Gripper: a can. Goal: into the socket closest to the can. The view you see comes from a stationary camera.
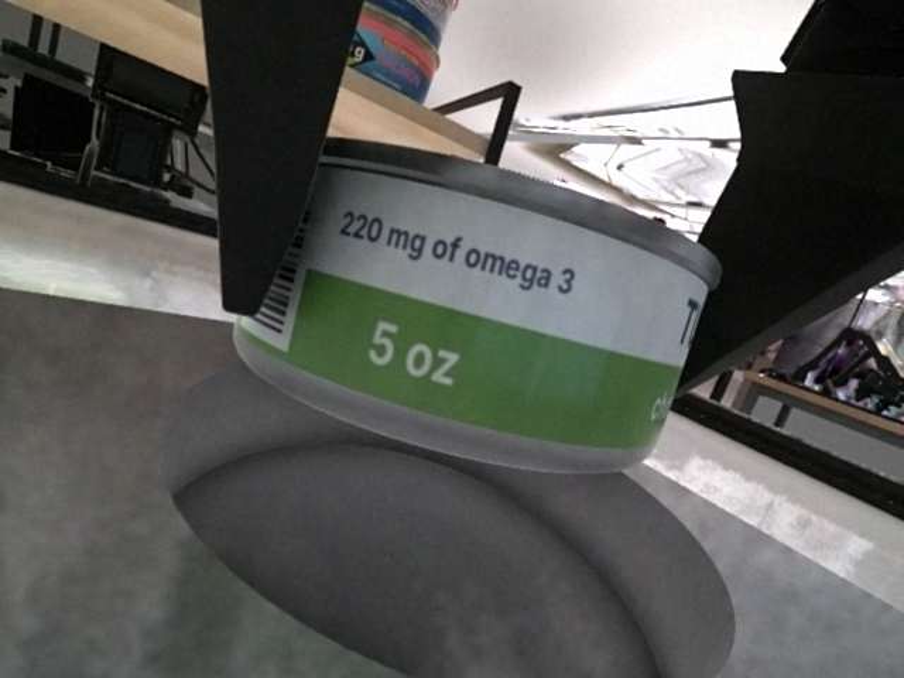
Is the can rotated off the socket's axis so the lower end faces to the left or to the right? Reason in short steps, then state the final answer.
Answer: Lower end at (443, 389)
30 mm back along its center line: (481, 250)
If it were straight, that would be at (490, 252)
The difference has a component of 9.8 px to the left
At about 4.95 px/mm, that's 9.8 / 4.95 = 2.0 mm
Its top leans asin(2.0 / 30) = 4° that way, so its lower end points to the right
=> Right

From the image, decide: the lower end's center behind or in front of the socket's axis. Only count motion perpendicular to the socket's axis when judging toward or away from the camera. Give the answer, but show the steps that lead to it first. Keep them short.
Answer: Lower end at (443, 389), socket at (455, 457)
Gap along the axis ≈ 4.6 mm
Pushed straight in, it lands at (436, 409)
Its miss has a component of 37.9 px away from the viewer
Scale that way ≈ 1.84 px/mm
Offset = 37.9 / 1.84 = 20.6 mm
=> Behind

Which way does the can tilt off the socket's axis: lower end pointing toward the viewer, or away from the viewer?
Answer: Toward

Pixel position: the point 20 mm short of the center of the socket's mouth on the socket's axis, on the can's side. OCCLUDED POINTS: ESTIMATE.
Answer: (495, 345)

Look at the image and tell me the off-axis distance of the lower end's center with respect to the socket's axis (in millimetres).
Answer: 21.5
